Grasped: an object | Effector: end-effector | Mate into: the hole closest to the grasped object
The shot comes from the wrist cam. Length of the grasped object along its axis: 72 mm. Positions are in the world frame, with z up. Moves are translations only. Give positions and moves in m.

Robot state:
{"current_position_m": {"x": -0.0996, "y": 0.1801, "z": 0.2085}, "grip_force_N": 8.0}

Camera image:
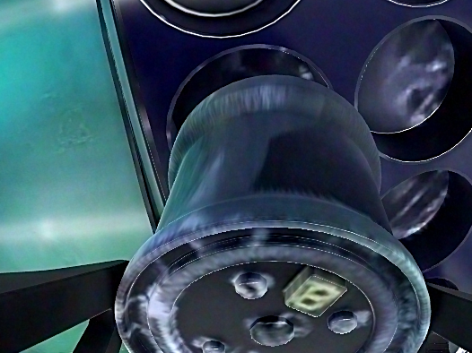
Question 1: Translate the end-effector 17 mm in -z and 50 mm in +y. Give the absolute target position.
{"x": -0.0996, "y": 0.2301, "z": 0.1915}
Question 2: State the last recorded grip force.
8.0 N
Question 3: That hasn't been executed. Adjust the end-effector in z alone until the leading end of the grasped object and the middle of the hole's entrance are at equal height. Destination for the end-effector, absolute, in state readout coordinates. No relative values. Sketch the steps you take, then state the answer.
Now at {"x": -0.0996, "y": 0.1801, "z": 0.2085}
Move by {"x": 0.0000, "y": 0.0000, "z": -0.0449}
x: -0.0996 + 0.0000 = -0.0996
y: 0.1801 + 0.0000 = 0.1801
z: 0.2085 - 0.0449 = 0.1636
Answer: {"x": -0.0996, "y": 0.1801, "z": 0.1636}
